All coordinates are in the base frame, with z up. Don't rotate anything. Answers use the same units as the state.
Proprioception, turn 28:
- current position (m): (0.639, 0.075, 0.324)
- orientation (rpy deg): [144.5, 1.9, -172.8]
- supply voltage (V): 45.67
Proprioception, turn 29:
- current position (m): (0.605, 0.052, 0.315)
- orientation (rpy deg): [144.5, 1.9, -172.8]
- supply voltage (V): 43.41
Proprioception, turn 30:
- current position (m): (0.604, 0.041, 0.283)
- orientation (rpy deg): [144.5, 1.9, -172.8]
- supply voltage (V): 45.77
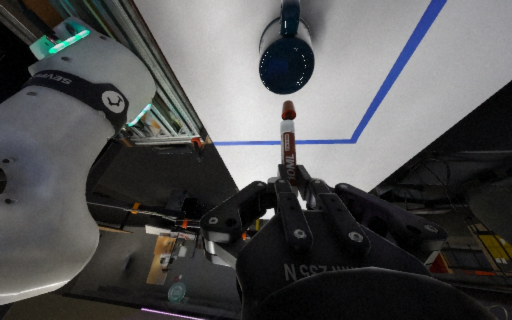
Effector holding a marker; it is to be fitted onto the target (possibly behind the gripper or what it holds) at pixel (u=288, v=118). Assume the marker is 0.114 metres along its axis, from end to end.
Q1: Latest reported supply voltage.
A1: 45.77 V
